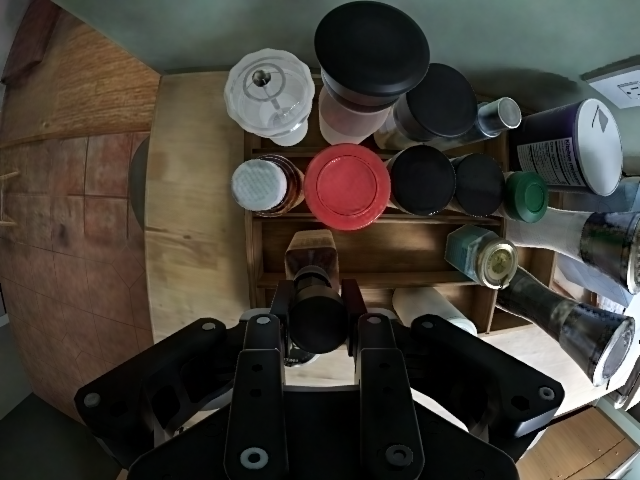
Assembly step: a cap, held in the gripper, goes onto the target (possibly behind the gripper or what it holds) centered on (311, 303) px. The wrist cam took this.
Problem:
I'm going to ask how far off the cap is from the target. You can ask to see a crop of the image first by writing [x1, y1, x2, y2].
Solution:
[250, 250, 370, 370]
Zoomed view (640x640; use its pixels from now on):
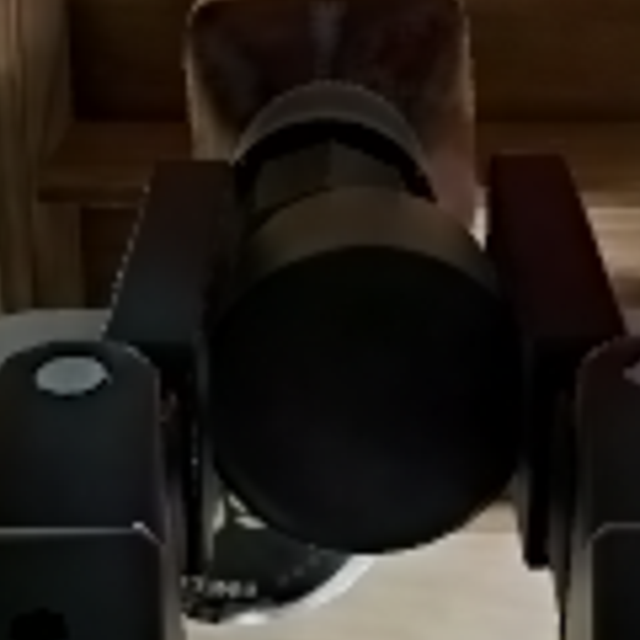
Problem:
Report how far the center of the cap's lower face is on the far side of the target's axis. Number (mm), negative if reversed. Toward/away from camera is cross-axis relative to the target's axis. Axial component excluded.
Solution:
-4.4
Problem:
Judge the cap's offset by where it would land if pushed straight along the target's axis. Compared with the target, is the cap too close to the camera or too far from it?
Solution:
Too close
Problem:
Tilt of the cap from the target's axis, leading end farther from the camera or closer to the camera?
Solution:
farther
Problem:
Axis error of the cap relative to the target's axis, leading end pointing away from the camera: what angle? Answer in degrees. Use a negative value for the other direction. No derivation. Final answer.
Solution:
5
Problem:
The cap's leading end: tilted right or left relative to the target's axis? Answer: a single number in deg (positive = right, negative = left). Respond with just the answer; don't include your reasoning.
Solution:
0
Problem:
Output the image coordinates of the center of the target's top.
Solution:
[325, 283]
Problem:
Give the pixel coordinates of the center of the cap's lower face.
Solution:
[363, 323]
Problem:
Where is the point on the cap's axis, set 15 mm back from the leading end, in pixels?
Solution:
[364, 386]
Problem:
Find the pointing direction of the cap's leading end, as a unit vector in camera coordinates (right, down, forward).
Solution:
[-0.01, -0.10, 1.00]
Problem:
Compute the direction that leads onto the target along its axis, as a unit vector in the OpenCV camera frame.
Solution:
[-0.01, -0.18, 0.98]
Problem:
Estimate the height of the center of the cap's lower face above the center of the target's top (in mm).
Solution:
18.9
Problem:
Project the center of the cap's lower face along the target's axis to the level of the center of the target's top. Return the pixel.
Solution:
[363, 246]
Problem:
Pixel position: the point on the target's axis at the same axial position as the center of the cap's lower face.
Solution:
[320, 365]
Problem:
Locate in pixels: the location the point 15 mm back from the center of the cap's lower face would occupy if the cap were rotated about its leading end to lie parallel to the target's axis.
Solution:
[363, 400]
